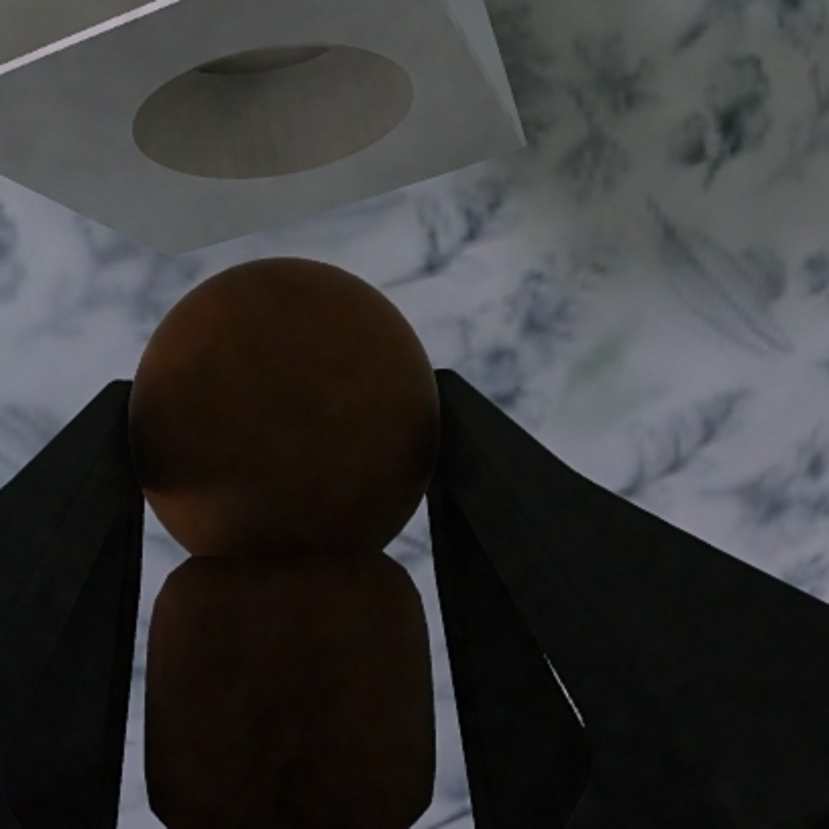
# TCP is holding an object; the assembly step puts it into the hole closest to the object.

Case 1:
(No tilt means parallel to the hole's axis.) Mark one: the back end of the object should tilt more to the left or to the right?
right
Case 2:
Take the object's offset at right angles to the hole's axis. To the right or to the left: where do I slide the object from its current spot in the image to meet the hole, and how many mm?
To the right, 2.1 mm
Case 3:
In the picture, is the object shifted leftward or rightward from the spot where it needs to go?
It's shifted leftward.
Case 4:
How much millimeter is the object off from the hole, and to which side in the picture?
2.1 mm to the left
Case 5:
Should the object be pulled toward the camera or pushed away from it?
pulled
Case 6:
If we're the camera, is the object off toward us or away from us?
away from us
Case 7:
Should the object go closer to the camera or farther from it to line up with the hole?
Closer
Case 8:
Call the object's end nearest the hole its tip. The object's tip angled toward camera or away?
toward
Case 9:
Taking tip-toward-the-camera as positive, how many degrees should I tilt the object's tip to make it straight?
-1.7 degrees
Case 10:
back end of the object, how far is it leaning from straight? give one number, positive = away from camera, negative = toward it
+1.7°
